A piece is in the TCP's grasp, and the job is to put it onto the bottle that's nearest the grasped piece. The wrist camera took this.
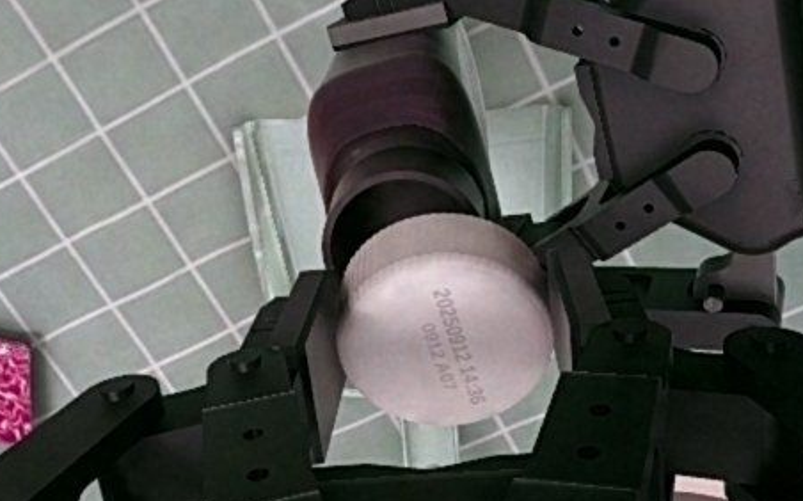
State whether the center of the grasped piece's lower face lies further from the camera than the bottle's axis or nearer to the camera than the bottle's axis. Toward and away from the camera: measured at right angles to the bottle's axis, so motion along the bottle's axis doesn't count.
further

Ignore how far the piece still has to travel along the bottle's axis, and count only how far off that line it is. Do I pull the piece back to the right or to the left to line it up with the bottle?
left

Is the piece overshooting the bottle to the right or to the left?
right

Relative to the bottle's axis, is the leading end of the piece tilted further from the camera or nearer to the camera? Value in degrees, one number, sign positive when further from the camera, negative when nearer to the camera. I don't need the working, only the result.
-11

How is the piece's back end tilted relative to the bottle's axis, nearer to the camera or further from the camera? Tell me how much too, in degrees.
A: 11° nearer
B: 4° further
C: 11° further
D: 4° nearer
C

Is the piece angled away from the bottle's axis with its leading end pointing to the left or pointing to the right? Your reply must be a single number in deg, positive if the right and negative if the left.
-2
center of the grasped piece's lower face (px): (443, 299)
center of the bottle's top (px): (404, 249)
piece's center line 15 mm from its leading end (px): (445, 348)
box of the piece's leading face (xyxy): [340, 211, 547, 376]
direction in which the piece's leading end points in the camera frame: [0.02, -0.54, 0.84]
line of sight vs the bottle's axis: 24°
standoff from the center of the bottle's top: 10.8 mm
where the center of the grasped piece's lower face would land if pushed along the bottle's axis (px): (443, 276)
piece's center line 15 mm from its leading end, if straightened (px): (443, 335)
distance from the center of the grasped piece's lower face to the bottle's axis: 10.3 mm
